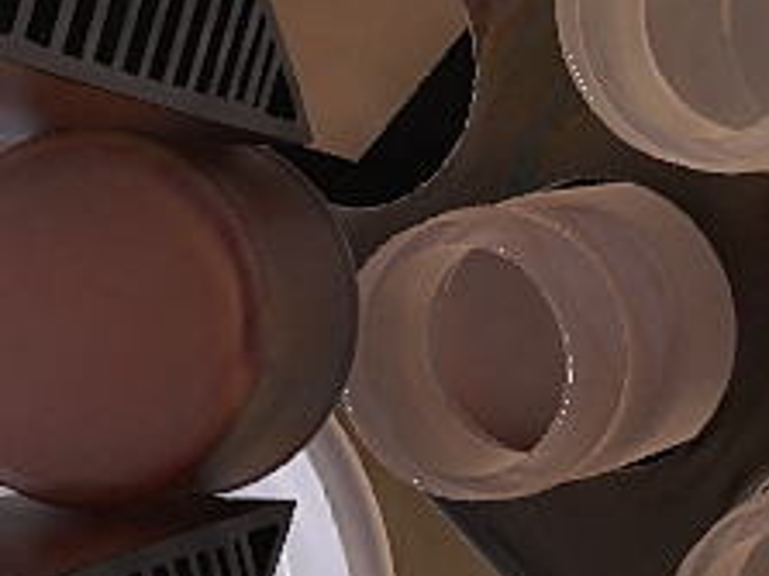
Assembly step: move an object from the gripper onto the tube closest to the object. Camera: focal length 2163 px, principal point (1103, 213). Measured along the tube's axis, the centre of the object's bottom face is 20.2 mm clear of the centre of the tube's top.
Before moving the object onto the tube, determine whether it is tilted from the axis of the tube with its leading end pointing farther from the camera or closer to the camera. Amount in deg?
Farther, 8°
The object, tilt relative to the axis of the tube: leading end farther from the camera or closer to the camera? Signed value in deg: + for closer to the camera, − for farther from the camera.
-8
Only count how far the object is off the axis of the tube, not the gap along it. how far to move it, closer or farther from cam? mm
closer, 11 mm
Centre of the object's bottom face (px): (187, 312)
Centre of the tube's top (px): (455, 361)
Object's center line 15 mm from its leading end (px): (81, 317)
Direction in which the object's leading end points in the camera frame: [0.12, 0.02, 0.99]
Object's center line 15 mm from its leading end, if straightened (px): (58, 334)
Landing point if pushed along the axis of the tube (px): (331, 287)
